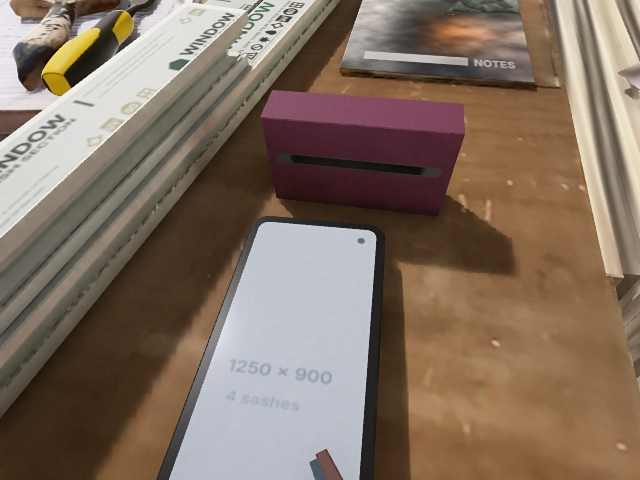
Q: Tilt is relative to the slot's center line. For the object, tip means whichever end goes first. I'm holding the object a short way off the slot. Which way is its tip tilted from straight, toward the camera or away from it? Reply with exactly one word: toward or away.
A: away
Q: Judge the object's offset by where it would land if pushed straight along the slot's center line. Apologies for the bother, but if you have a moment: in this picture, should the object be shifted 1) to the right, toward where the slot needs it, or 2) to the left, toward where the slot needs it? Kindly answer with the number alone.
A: 1
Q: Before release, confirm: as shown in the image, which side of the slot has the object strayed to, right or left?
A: Left
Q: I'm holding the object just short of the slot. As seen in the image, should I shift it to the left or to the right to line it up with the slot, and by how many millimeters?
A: To the right, 14.6 mm
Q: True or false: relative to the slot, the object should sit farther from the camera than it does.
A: False
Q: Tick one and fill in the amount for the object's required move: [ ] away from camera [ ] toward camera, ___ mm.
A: Toward camera, 25.8 mm
